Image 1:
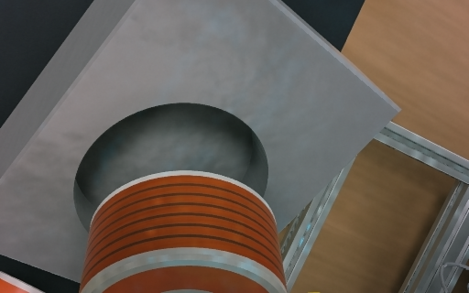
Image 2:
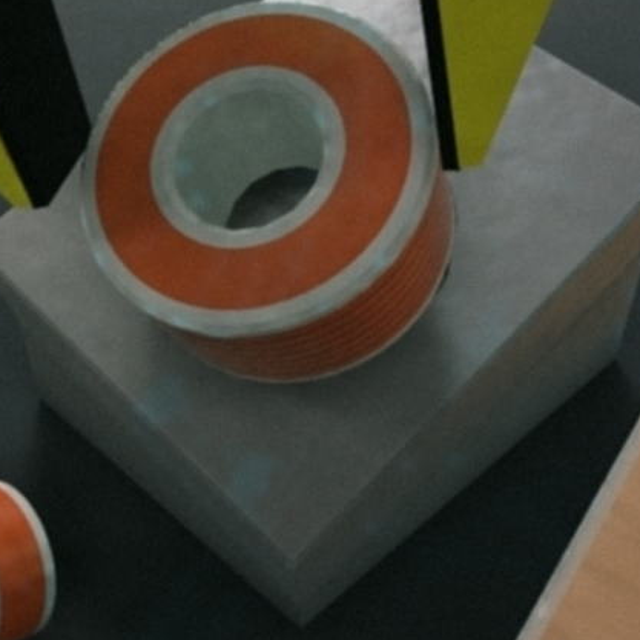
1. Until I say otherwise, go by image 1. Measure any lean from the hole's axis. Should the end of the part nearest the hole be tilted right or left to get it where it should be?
left
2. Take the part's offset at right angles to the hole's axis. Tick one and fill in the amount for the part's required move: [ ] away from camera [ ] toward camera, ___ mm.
Toward camera, 7.1 mm
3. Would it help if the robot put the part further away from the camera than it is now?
No
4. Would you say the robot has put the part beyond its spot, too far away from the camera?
Yes
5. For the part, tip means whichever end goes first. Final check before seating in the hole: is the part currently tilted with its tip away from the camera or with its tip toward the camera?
It is tilted with its tip 6° toward the camera.
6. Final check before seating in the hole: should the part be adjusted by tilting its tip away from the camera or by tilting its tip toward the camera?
It should be adjusted by tilting its tip 6° away from the camera.
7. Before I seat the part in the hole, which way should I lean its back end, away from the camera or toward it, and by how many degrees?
Toward the camera, by 6 degrees.
